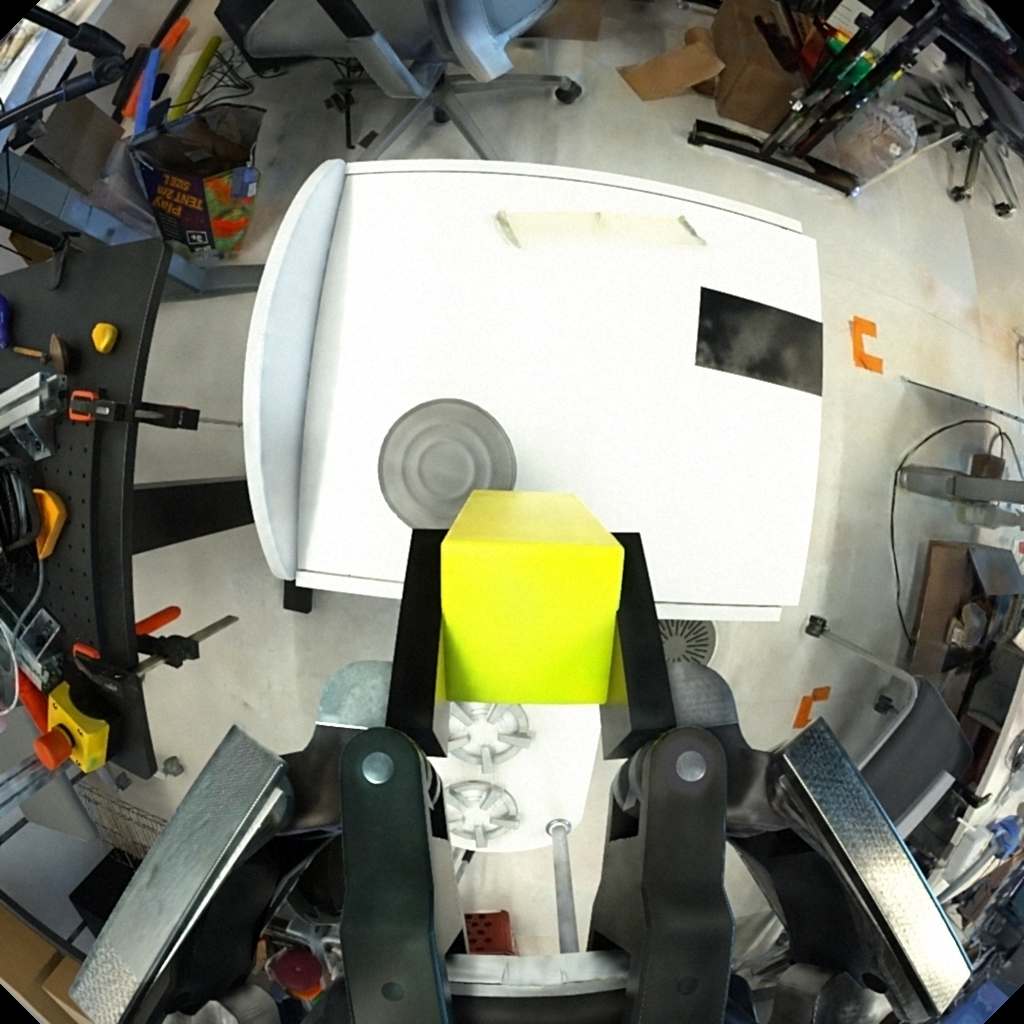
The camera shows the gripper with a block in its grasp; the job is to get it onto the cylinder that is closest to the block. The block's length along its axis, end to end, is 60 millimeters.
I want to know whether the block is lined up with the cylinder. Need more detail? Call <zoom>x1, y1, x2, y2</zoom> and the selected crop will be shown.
<zoom>250, 270, 680, 700</zoom>
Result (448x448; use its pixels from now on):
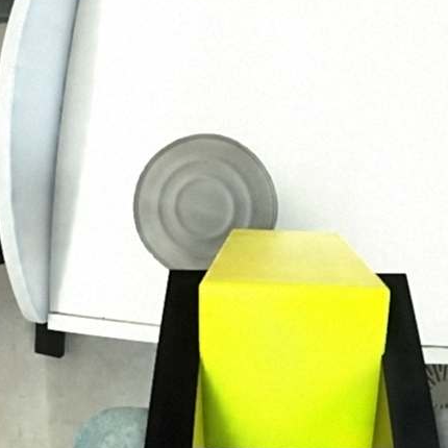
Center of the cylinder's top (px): (202, 209)
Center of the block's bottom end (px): (283, 283)
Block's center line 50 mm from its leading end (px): (289, 352)
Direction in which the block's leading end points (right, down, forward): [0.00, -0.18, 0.98]

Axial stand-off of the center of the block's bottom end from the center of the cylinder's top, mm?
Hard to tell from nearly end-on: about 9 to 24 mm. A look from the side would help.
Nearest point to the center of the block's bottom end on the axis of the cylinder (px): (196, 210)
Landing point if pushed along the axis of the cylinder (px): (282, 277)

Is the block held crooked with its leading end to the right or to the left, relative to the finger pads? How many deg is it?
Right, 0.7°

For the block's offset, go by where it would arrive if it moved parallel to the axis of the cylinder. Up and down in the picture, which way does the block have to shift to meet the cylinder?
Up

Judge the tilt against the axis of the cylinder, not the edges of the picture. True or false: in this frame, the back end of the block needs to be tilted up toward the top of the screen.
True

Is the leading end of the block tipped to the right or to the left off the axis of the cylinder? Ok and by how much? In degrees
Right, 0.4°

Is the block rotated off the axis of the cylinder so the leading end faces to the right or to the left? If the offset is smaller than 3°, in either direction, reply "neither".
neither

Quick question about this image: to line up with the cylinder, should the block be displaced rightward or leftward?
It should be displaced leftward.

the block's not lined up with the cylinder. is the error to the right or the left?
to the right
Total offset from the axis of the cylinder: 31 mm
